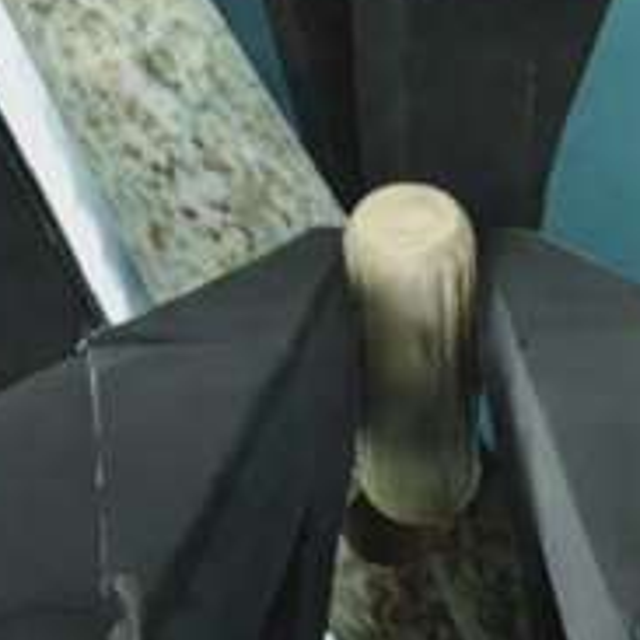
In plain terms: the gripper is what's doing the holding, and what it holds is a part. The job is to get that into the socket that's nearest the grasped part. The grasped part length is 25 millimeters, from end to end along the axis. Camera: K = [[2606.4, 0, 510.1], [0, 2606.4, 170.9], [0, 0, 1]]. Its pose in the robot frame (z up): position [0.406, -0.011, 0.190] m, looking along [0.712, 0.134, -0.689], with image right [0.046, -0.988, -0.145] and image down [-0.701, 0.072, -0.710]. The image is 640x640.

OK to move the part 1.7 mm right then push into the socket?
Not yet. That move goes the wrong way. Tilt the part's back end 9° left and 2° to the near side, pivoting on its lower end. Move the part 1.7 mm left. Then guide it straight in.
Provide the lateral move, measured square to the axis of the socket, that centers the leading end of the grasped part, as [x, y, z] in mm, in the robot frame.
[-0.6, 1.6, 0.0]
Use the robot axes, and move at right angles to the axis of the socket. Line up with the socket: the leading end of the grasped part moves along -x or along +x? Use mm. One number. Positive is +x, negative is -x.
-0.6
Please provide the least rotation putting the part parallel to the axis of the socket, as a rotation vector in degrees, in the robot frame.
[-8, -5, 0]
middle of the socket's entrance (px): x=399, y=515
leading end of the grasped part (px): x=420, y=493
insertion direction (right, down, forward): [0.15, 0.71, 0.69]
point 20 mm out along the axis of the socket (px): x=343, y=314
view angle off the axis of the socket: 40°
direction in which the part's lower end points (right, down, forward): [0.01, 0.77, 0.64]
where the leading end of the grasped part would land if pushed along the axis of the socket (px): x=424, y=506
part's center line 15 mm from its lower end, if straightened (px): x=380, y=344
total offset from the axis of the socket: 1.7 mm
